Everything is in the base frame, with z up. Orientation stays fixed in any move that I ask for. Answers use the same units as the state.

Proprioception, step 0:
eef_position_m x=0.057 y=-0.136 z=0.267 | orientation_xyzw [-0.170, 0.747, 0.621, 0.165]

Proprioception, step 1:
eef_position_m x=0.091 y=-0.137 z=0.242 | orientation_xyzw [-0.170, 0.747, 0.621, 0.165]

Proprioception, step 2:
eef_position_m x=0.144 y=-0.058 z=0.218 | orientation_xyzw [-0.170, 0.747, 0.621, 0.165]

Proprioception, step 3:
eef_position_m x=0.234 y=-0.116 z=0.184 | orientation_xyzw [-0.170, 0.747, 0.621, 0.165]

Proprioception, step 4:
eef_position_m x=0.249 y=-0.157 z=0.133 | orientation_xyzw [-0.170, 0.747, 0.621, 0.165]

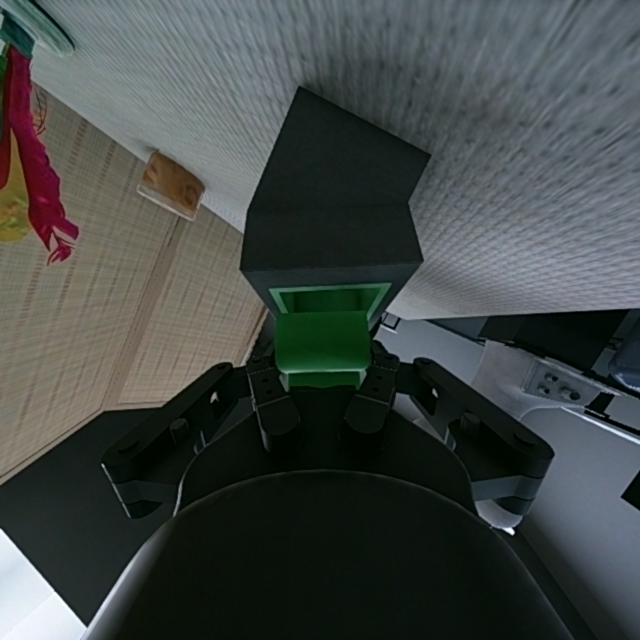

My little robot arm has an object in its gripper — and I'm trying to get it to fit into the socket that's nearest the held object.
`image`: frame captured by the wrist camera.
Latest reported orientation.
[-0.170, 0.747, 0.621, 0.165]
